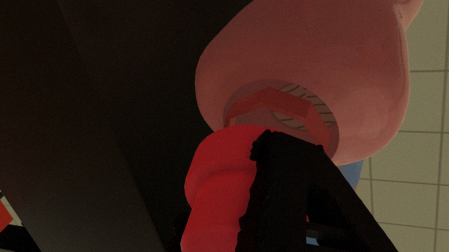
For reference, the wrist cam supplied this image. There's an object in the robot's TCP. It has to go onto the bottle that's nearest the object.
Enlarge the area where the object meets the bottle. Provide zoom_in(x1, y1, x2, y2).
zoom_in(170, 22, 400, 252)
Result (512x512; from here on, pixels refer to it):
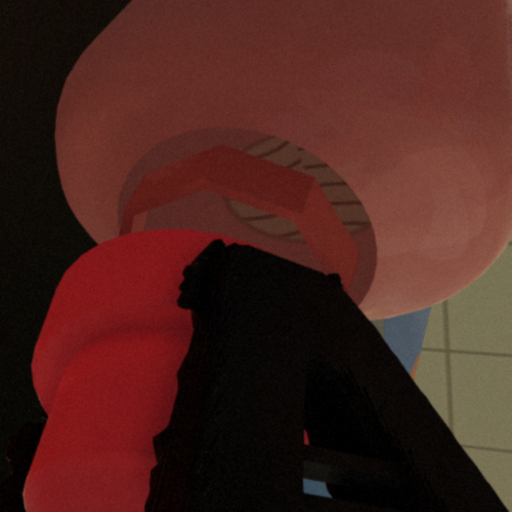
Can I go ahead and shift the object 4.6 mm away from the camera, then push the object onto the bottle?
Not yet. That move goes the wrong way. Tilt the object's tail end 8° left and 3° toward the camera, pivoting on its leading end. Move the object 4.6 mm toward the camera. Then guide it straight on.
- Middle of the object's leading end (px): [196, 340]
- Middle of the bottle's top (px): [222, 282]
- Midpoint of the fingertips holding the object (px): [177, 338]
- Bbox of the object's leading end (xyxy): [53, 229, 348, 432]
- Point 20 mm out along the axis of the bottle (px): [171, 396]
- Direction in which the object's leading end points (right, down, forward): [0.23, -0.66, 0.71]
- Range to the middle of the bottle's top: 12.1 cm
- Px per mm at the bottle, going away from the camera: 5.9
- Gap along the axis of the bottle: 6.4 mm
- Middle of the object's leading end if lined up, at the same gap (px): [207, 316]
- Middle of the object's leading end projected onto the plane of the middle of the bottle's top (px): [211, 306]
